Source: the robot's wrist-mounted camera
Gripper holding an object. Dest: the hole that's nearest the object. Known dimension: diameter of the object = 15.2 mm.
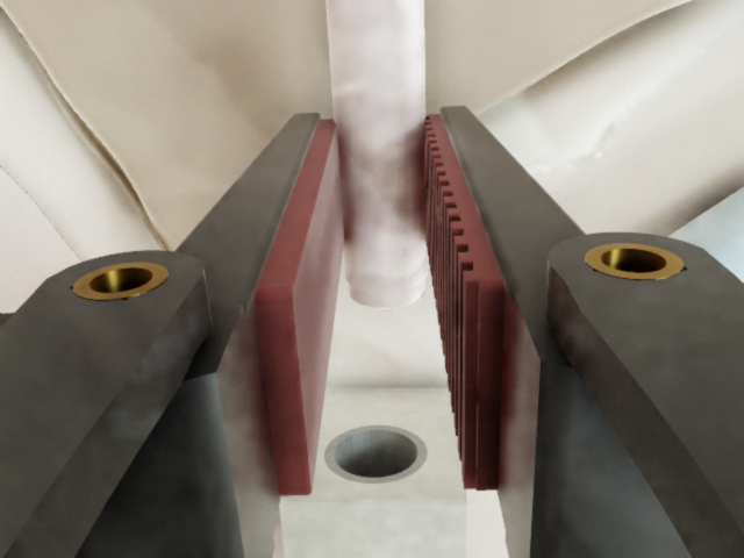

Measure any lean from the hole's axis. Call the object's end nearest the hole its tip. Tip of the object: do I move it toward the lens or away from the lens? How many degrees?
Toward the lens, 6°

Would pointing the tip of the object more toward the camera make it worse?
No

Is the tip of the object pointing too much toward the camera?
No

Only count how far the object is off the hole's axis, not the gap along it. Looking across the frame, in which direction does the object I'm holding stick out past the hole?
To the right.

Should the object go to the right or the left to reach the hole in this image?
The left

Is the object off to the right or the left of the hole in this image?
The right
